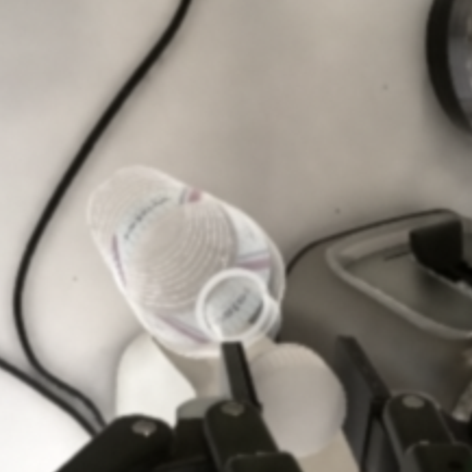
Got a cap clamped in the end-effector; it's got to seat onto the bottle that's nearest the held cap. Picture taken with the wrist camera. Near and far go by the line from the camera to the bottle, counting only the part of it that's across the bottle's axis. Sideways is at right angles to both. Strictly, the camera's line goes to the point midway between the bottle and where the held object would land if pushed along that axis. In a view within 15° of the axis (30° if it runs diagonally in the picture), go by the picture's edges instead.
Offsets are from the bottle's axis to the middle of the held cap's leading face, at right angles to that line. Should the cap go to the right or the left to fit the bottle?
It should go to the right.
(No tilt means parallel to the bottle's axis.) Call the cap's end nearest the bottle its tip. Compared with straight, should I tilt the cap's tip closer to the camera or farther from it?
Closer to the camera.
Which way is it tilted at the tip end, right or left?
right
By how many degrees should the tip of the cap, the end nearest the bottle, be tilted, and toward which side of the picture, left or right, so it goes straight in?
4° to the left
